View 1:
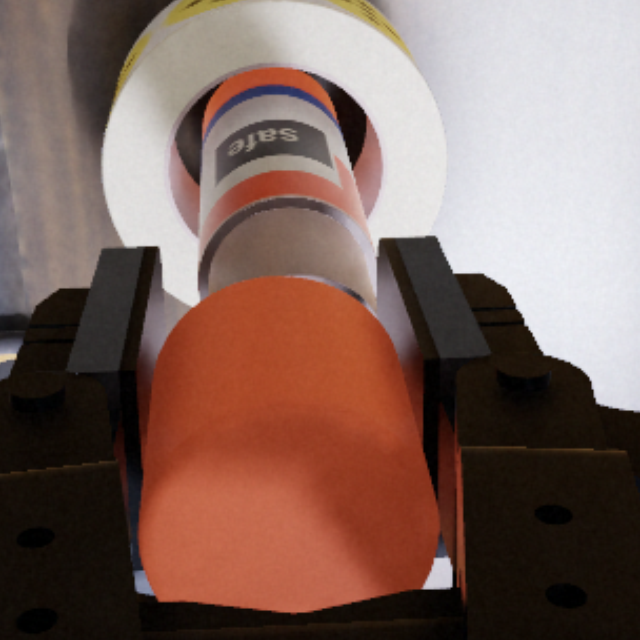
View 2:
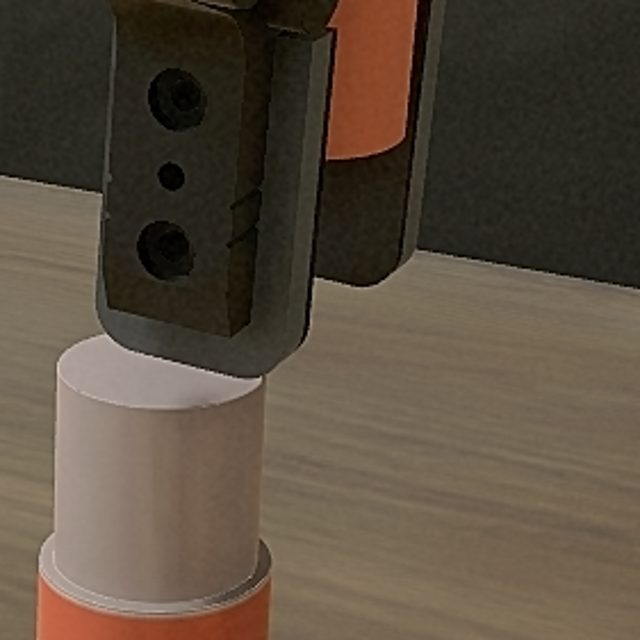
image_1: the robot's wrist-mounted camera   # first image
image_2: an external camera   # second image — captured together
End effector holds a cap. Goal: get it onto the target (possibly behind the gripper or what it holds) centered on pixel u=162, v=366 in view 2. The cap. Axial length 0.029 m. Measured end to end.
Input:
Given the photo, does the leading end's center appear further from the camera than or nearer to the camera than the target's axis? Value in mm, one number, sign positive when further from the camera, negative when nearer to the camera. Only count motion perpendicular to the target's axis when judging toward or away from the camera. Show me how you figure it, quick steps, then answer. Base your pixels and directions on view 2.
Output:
View 2: leading end at [282, 121], target at [162, 366]
View 1: leading end at [277, 391], target at [297, 356]
Let g be the gap along the axis, d the offset away from view 2's camera, and s the offset to the right in view 2
s ≈ 12.3 mm
In view 2 it looks 27.1 mm out along the axis: 0.93 g + 0.38 d - 0.01 s = 27.1
In view 1 it looks -2.6 mm across the axis (right is positive): -0.95 d - 0.33 s = -2.6
Solving: g = 29.9 mm, d = -1.5 mm
=> -1.5
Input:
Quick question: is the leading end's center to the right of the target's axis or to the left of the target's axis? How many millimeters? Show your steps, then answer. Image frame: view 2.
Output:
Leading end at [282, 121], target at [162, 366]
Gap along the axis ≈ 30.0 mm
Pushed straight on, it lands at [270, 375]
Its miss has a component of 108.6 px to the right
Scale that way ≈ 8.8 px/mm
Offset = 108.6 / 8.8 = 12.3 mm
=> right, 12.3 mm
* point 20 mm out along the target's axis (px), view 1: [307, 435]
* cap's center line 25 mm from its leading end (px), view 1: [288, 519]
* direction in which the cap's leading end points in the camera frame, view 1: [-0.05, -0.34, 0.94]
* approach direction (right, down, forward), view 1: [-0.06, -0.37, 0.93]
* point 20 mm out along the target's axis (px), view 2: [167, 199]
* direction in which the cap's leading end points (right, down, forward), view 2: [-0.09, 0.95, 0.30]
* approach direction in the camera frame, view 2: [-0.05, 0.96, 0.29]
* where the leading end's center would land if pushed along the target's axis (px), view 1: [267, 276]
